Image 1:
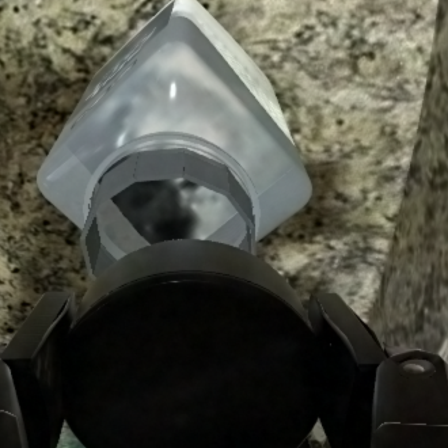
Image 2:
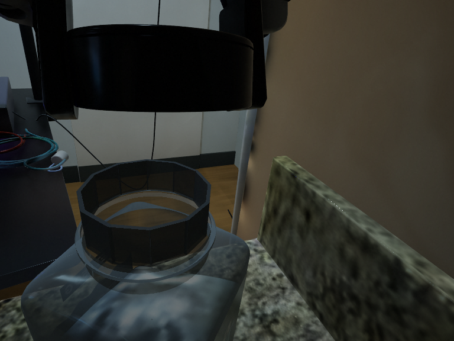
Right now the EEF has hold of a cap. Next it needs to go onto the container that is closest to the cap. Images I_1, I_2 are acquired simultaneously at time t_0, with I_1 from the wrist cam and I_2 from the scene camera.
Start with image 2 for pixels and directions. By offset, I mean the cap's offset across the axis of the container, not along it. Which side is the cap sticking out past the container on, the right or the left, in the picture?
right
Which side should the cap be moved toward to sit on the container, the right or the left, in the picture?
left
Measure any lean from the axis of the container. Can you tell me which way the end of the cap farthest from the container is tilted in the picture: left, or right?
Left
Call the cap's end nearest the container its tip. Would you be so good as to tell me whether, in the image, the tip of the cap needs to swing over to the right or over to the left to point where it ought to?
It needs to swing 2.3° over to the left.
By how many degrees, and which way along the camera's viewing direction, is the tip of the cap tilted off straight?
12.1° toward the camera
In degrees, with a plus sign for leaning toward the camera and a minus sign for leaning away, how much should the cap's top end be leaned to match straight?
+12.1°
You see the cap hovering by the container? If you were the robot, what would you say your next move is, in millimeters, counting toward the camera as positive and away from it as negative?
-2 mm
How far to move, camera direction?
2 mm away from the camera.
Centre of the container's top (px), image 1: (169, 253)
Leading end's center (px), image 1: (191, 349)
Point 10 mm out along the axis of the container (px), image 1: (167, 275)
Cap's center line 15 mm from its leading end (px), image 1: (192, 390)
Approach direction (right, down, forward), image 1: [0.02, -0.54, 0.84]
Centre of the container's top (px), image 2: (148, 188)
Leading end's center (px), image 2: (167, 104)
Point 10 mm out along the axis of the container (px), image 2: (147, 164)
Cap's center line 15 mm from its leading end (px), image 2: (165, 55)
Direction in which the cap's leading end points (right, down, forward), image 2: [-0.02, 0.96, 0.29]
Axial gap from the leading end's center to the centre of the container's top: 33 mm
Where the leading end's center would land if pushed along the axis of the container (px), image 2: (167, 190)
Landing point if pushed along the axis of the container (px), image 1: (192, 263)
